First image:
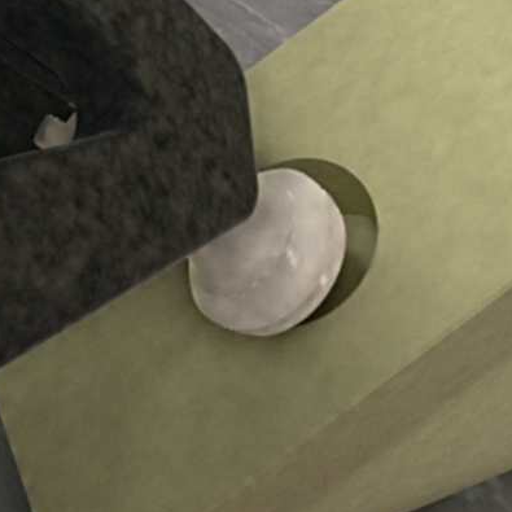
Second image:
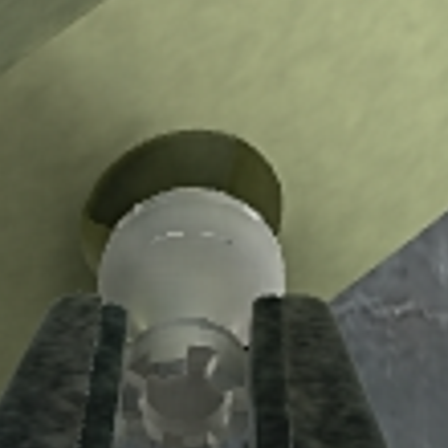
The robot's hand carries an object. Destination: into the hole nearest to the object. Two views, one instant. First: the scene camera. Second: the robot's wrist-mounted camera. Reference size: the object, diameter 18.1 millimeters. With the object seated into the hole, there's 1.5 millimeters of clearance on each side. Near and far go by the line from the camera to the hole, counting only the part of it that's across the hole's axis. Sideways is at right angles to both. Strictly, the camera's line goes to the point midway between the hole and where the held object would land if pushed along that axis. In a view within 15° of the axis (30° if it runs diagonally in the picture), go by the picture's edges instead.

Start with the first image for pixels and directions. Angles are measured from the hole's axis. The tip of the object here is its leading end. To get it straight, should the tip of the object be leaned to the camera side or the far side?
Lean it 15° to the far side.
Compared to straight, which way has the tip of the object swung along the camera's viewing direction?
Toward the camera
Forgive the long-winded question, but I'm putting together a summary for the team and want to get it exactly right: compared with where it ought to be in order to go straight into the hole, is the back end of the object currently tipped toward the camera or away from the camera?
Away
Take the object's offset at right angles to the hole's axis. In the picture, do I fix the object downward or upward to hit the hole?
Fix it upward in the picture.
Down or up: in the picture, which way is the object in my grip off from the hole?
down
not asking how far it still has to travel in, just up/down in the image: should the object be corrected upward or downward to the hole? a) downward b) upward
b
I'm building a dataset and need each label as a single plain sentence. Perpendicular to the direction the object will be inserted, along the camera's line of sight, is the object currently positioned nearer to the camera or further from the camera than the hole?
It is positioned nearer to the camera.
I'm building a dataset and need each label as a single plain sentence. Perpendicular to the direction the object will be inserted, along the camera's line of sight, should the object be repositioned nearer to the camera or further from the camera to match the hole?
It should be repositioned further from the camera.
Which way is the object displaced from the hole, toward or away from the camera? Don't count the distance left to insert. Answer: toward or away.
toward
